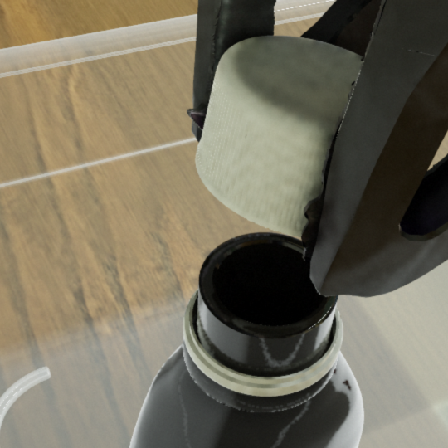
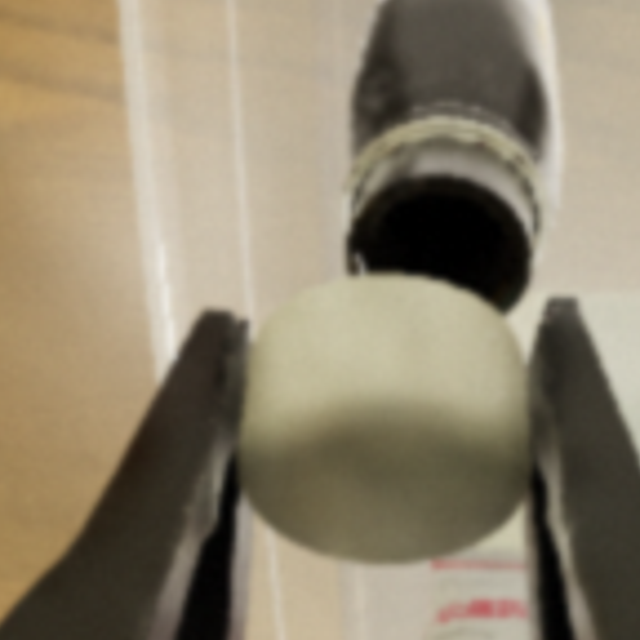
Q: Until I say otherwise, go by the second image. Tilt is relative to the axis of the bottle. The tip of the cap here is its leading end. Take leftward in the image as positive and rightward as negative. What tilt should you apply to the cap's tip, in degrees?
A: -8°
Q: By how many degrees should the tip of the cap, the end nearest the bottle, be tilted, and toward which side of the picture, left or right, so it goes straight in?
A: 8° to the right
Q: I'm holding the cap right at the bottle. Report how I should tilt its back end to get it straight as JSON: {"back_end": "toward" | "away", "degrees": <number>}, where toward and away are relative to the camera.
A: {"back_end": "toward", "degrees": 11}
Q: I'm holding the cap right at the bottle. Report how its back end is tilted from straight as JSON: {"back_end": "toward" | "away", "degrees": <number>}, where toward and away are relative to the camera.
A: {"back_end": "away", "degrees": 11}
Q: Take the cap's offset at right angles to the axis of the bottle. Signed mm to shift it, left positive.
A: -3.3 mm
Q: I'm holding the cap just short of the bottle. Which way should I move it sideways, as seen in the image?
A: Right.
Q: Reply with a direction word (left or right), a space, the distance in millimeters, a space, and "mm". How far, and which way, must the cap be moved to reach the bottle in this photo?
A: right 3.3 mm
